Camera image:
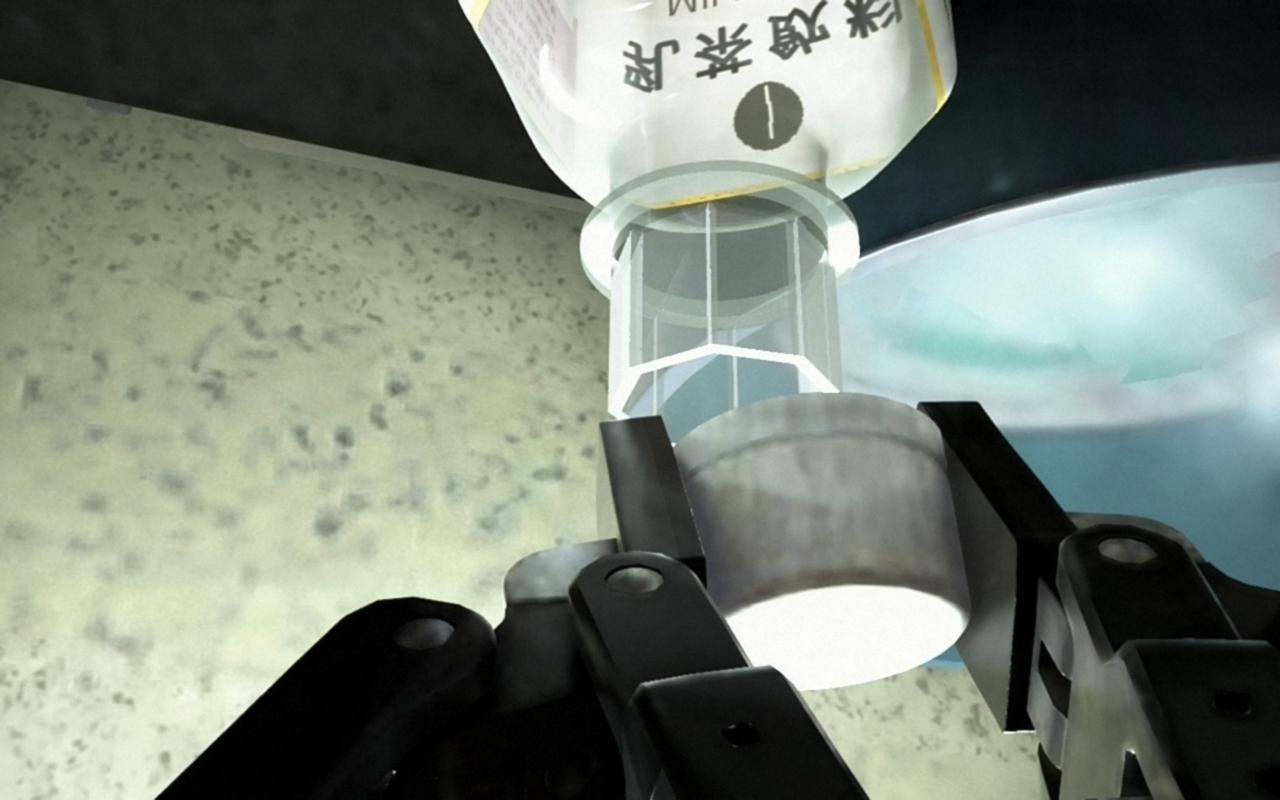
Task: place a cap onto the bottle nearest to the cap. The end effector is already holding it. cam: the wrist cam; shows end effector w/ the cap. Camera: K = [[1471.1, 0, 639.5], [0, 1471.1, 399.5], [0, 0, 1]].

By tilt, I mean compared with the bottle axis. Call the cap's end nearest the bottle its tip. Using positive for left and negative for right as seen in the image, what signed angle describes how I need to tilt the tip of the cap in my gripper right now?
-5°
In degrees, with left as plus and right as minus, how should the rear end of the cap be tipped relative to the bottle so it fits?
+5°
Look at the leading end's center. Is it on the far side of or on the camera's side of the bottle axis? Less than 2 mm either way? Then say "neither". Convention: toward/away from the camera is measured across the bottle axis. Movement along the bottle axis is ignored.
Far side
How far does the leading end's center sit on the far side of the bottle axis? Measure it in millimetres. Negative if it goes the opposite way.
3.1
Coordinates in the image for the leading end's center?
(800, 459)
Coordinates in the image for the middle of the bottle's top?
(724, 405)
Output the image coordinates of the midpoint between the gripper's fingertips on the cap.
(786, 485)
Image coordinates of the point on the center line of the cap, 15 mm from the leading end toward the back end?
(818, 582)
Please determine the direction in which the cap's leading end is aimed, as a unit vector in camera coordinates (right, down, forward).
[-0.08, -0.87, 0.49]
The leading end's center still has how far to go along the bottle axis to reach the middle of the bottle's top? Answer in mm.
5.6 mm
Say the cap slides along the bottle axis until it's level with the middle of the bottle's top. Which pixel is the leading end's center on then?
(798, 415)
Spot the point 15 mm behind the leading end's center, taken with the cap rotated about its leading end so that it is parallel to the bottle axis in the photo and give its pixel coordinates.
(806, 583)
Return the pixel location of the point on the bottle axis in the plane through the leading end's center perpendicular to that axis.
(725, 449)
